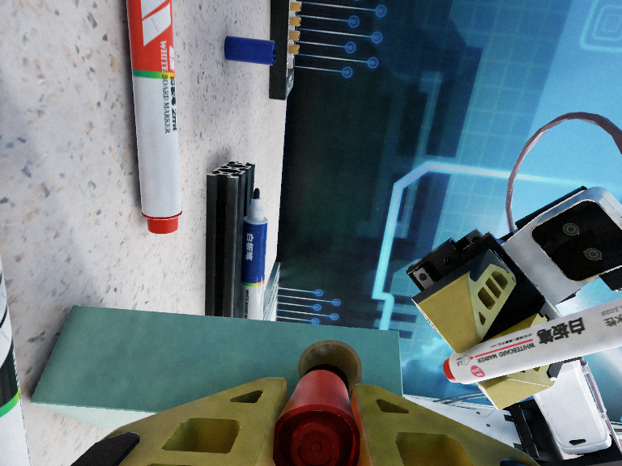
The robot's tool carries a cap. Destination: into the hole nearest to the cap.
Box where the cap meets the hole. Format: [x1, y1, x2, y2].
[160, 166, 460, 466]
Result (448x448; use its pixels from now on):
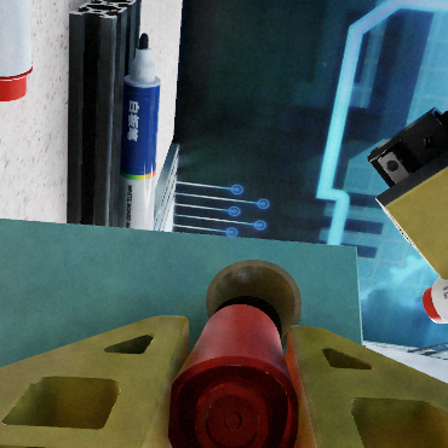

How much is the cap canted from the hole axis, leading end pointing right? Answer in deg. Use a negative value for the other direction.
5

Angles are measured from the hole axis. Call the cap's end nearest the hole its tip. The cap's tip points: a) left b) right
b

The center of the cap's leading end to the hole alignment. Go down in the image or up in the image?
up

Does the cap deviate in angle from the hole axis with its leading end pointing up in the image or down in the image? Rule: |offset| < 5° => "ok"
up

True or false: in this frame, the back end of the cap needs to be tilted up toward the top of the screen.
True

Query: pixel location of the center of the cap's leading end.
x=240, y=345

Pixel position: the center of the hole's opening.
x=254, y=305

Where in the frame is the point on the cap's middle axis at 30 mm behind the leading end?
x=234, y=402

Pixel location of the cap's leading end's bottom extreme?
x=241, y=387

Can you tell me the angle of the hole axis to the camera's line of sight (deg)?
16°

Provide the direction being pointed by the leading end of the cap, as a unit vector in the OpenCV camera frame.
[0.05, 0.15, 0.99]

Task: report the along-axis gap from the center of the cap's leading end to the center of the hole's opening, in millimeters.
5.1 mm

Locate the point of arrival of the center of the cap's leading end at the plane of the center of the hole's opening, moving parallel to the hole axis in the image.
x=238, y=350

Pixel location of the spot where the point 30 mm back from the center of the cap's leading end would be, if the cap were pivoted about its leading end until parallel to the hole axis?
x=253, y=301
